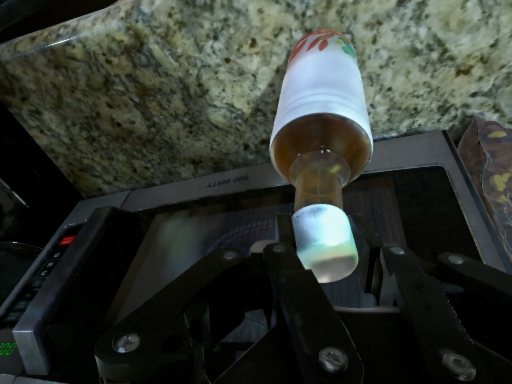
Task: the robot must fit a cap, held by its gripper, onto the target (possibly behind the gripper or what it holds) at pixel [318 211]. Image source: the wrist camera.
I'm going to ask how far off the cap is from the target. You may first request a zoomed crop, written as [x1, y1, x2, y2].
[240, 170, 380, 310]
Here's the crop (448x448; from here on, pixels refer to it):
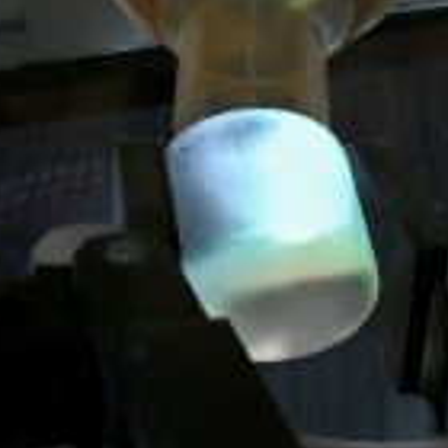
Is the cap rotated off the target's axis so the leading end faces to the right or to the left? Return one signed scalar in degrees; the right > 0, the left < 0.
-7
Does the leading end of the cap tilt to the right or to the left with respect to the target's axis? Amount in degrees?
left, 7 degrees
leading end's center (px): (250, 178)
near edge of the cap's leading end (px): (250, 107)
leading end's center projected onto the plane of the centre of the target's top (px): (250, 133)
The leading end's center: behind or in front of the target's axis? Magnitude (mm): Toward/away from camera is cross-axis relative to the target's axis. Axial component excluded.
0.0 mm
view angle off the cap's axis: 48 degrees
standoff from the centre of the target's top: 9.6 mm
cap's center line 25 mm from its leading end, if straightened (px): (248, 313)
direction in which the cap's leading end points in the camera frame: [0.03, -0.66, 0.75]
